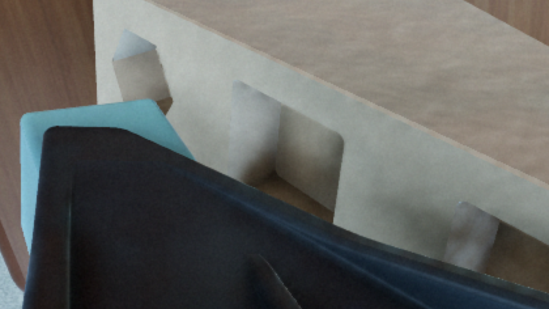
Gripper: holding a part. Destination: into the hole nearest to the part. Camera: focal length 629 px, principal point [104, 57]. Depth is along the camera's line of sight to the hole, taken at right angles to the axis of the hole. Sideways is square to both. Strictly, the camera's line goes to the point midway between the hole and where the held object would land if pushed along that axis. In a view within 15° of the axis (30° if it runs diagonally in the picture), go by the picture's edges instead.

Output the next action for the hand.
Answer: Tilt the part's back end 12 degrees down in the image and 7 degrees toward the camera, pivoting on its leading end. Twist it 5 degrees counterclockwise, as seen from its back end. Move the part 3.3 mm down in the image and 3.3 mm away from the camera. Then slide it straight in.

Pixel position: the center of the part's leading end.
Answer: [173, 193]

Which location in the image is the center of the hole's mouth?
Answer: [277, 169]

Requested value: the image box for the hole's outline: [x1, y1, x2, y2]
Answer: [226, 76, 345, 271]

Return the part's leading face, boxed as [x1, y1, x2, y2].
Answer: [142, 94, 213, 299]

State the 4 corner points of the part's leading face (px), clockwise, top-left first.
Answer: [154, 94], [213, 177], [193, 299], [142, 204]

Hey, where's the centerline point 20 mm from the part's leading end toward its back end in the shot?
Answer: [53, 213]

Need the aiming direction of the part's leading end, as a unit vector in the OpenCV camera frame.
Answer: [0.95, -0.09, 0.29]

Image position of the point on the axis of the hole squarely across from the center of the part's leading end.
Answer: [172, 216]

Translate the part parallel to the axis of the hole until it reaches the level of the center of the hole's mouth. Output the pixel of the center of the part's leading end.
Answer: [280, 148]
